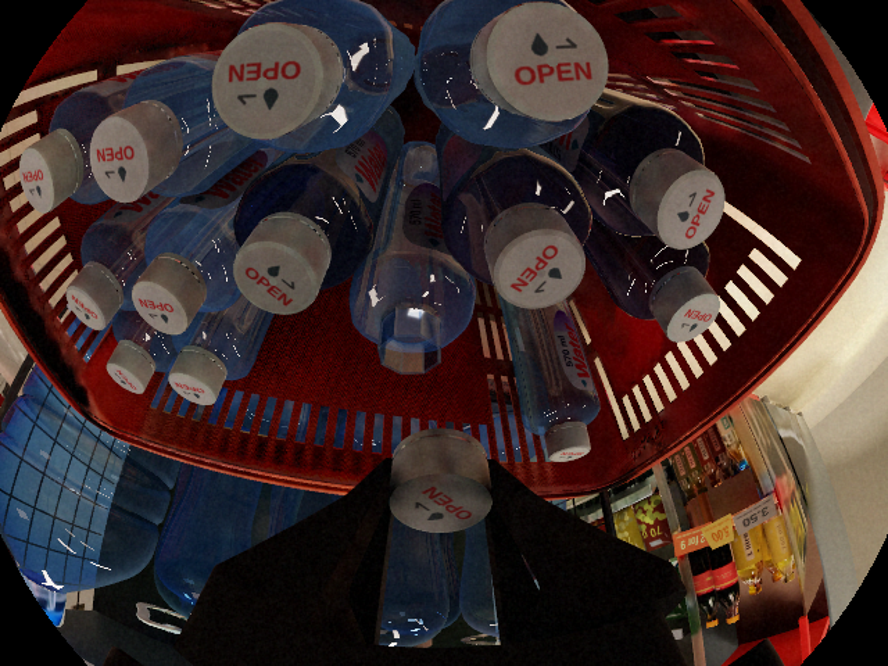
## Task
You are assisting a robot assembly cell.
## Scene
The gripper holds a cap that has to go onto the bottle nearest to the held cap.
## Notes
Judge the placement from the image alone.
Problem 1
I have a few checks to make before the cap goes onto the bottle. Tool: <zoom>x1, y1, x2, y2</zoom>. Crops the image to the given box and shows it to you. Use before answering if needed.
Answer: <zoom>270, 310, 590, 630</zoom>
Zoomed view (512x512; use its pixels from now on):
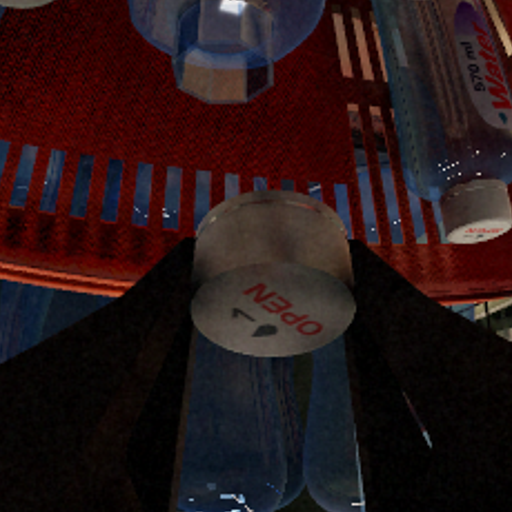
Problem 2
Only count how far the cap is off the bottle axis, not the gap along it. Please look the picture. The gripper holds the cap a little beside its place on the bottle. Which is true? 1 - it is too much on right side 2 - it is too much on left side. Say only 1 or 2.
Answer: 1
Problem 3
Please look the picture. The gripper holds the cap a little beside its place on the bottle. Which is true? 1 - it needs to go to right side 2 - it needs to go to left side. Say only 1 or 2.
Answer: 2
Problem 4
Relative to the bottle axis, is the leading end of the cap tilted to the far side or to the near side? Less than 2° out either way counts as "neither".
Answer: Far side
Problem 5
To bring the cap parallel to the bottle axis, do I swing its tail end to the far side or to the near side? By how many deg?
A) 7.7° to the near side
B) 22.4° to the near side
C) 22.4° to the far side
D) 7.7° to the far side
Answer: C
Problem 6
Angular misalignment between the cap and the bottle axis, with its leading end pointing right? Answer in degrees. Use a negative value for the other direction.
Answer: 1.7
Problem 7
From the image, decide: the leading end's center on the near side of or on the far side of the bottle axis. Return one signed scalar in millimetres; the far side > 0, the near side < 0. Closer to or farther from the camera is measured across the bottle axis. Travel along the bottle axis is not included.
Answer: 5
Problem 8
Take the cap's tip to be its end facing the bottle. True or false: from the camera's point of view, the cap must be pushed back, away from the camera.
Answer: False
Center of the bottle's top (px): x=223, y=73
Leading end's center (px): x=271, y=244
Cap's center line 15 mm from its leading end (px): x=272, y=299
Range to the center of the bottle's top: 13.5 cm
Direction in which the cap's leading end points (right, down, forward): [-0.03, -0.41, 0.91]
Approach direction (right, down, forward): [-0.04, -0.72, 0.69]
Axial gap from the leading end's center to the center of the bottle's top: 44 mm
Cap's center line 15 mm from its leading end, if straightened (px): x=274, y=311
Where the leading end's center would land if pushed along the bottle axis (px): x=265, y=85
